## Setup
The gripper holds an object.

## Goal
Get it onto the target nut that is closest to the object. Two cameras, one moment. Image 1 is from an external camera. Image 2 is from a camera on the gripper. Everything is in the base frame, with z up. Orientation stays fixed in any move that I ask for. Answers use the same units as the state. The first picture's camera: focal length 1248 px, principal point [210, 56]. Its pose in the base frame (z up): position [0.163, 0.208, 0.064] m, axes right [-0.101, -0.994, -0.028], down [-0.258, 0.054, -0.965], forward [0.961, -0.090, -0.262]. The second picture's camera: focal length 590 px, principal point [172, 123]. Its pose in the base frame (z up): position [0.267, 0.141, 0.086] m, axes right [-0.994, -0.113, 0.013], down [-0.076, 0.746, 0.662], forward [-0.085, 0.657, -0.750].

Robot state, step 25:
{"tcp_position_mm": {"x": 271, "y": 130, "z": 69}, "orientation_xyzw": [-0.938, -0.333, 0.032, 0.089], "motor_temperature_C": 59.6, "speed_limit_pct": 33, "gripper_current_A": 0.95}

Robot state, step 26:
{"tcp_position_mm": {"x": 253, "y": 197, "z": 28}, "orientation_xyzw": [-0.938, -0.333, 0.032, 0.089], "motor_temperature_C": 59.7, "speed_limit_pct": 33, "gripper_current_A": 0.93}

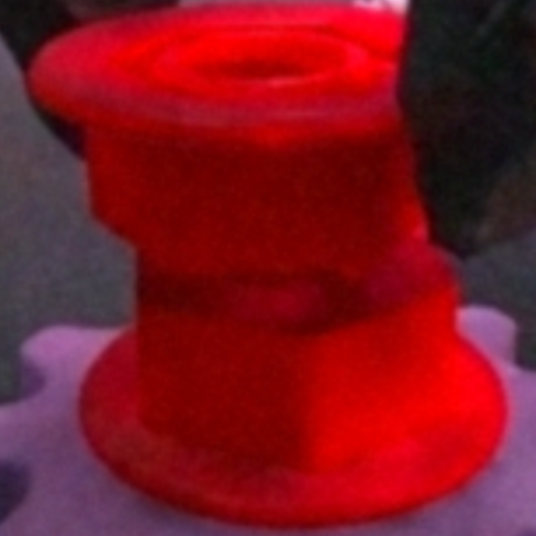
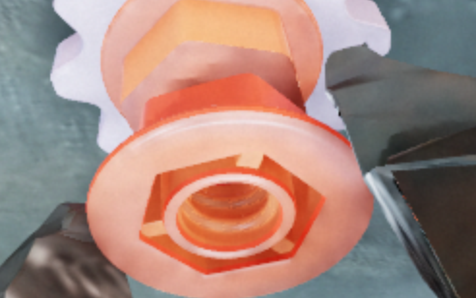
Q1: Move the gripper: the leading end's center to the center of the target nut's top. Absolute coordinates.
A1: {"x": 254, "y": 195, "z": 24}

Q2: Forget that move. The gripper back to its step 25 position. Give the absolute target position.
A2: {"x": 271, "y": 130, "z": 69}

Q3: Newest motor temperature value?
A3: 59.7 C
